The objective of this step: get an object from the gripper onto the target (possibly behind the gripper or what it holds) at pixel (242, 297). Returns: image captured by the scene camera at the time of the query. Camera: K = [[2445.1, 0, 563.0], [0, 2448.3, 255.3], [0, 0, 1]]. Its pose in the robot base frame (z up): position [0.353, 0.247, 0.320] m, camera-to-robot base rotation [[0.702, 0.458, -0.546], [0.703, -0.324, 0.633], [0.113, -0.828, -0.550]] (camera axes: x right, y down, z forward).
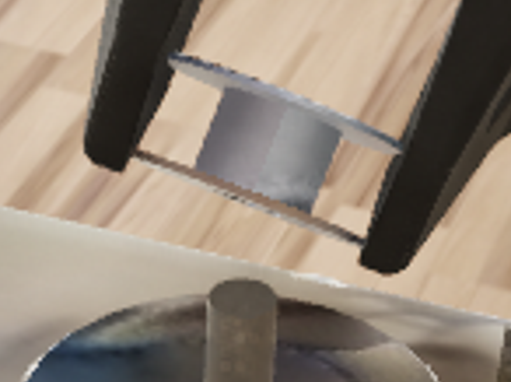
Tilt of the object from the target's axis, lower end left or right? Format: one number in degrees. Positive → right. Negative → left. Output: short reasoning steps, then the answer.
Lower end at [247, 203]
10 mm back along its center line: [293, 85]
If it were straight, that would be at [252, 93]
The difference has a component of 41.0 px right
At about 12.89 px/mm, that's 41.0 / 12.89 = 3.2 mm
Its tail end leans asin(3.2 / 10) = 19° that way, so its lower end points left
Answer: -19

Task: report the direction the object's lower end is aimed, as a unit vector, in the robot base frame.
[0.20, -0.59, -0.78]

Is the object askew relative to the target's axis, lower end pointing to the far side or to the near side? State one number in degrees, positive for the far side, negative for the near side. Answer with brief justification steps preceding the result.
If it were straight, the object would be seen about 57° from end-on
It's seen about 92° from end-on
Its tail end leans 92 - 57 = 35° to the far side, so its lower end points to the near side
Answer: -35

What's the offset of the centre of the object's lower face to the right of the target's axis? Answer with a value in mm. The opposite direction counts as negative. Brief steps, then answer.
Lower end at [247, 203], target at [242, 297]
Gap along the axis ≈ 8.6 mm
Pushed straight on, it lands at [242, 291]
Its miss has a component of 0.3 px left
Scale that way ≈ 12.46 px/mm
Offset = 0.3 / 12.46 = 0.0 mm
Answer: 0.0

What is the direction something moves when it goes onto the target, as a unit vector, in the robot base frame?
[0.00, 0.00, -1.00]

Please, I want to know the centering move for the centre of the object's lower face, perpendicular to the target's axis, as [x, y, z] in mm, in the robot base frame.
[0.7, -0.5, 0.0]

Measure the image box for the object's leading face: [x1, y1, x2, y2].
[123, 153, 370, 250]

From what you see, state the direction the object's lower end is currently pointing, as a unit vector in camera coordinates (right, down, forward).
[-0.36, 0.93, -0.05]

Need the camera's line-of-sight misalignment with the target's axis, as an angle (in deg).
55 deg

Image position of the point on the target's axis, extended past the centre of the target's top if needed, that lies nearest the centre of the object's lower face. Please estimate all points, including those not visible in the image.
[247, 209]

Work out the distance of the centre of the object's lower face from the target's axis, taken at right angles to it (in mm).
0.9 mm
